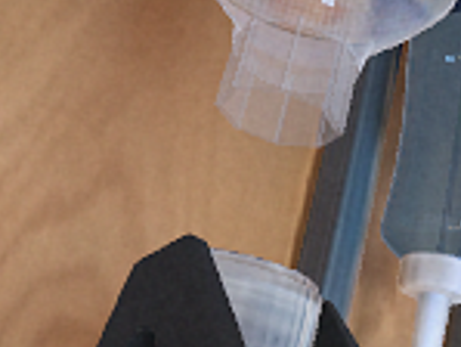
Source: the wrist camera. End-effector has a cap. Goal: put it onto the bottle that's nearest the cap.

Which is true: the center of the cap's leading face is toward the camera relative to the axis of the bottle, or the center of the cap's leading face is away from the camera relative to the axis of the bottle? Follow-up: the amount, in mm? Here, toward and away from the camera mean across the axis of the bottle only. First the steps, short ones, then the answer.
Leading end at x=240, y=270, bottle at x=278, y=118
Gap along the axis ≈ 28.5 mm
Pushed straight on, it lands at x=279, y=122
Its miss has a component of 3.6 px away from the camera
Scale that way ≈ 2.3 px/mm
Offset = 3.6 / 2.3 = 1.6 mm
So: away, 1.6 mm
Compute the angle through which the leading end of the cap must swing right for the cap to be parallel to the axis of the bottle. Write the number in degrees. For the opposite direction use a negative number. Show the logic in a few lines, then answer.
Leading end at x=240, y=270
10 mm back along its center line: x=227, y=327
If it were straight, that would be at x=225, y=327
The difference has a component of 1.1 px right
At about 6.0 px/mm, that's 1.1 / 6.0 = 0.2 mm
Its tail end leans asin(0.2 / 10) = 1° that way, so its leading end points left
So: 1
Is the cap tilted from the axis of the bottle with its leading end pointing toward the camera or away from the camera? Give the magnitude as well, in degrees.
0°
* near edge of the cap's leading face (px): x=245, y=252
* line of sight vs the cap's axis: 77°
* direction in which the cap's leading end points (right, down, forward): [0.22, -0.90, 0.38]
